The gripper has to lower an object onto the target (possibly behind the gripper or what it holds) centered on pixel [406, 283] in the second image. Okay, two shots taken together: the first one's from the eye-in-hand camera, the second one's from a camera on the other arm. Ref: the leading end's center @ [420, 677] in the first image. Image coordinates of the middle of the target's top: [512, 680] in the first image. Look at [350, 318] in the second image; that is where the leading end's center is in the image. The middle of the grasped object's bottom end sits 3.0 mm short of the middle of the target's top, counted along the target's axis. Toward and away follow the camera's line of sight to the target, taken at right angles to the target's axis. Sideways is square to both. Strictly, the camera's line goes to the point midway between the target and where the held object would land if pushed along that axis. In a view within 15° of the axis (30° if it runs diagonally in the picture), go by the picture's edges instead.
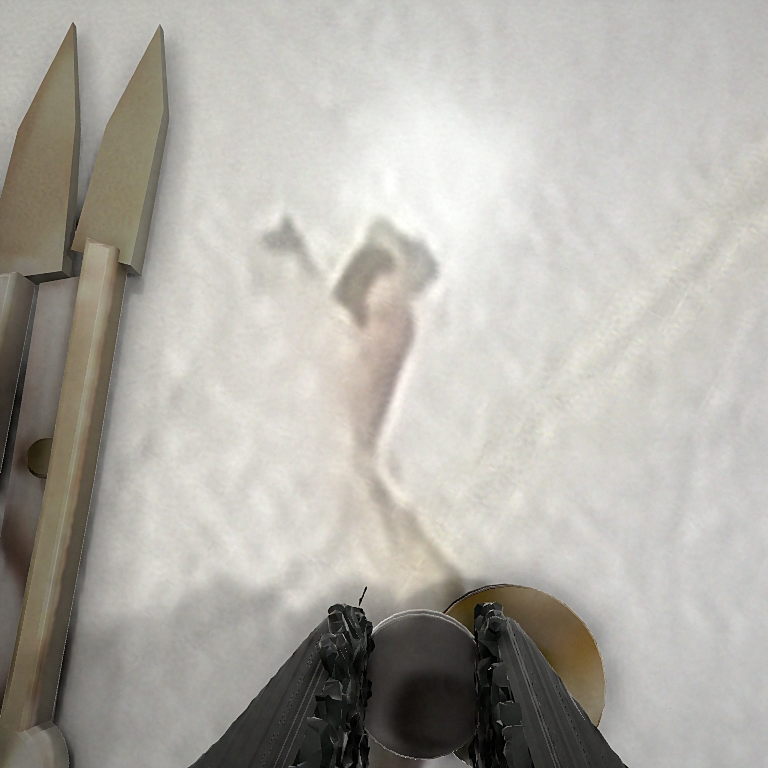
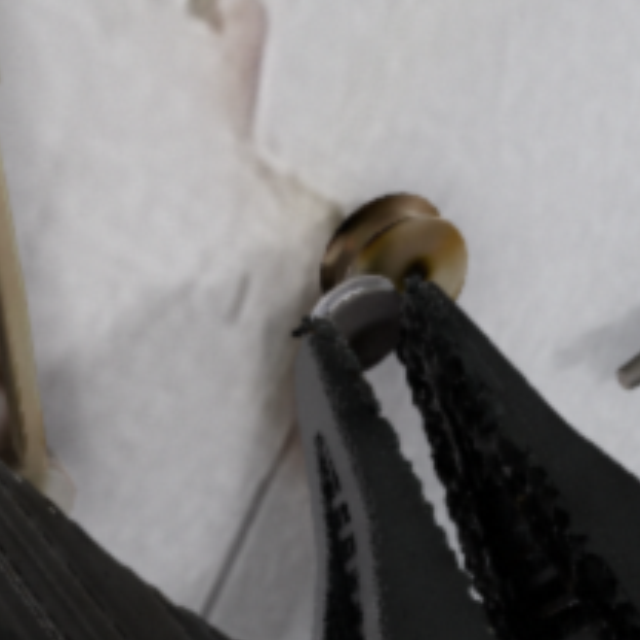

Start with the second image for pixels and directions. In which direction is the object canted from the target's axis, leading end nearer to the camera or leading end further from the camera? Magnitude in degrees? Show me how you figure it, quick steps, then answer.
If it were straight, the object would be seen about 43° from end-on
It's seen about 50° from end-on
Its tail end leans 50 - 43 = 7° further from the camera, so its leading end points nearer to the camera
Answer: 7° nearer
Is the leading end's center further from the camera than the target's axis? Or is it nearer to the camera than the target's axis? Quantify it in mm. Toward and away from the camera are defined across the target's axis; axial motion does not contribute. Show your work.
Leading end at [350, 318], target at [406, 283]
Gap along the axis ≈ 3.0 mm
Pushed straight on, it lands at [342, 309]
Its miss has a component of 25.6 px nearer to the camera
Scale that way ≈ 4.5 px/mm
Offset = 25.6 / 4.5 = 5.7 mm
Answer: 5.7 mm nearer
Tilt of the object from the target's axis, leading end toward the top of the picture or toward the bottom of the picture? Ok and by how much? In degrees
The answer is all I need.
3° up
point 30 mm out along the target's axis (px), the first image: [544, 724]
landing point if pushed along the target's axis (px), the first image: [421, 674]
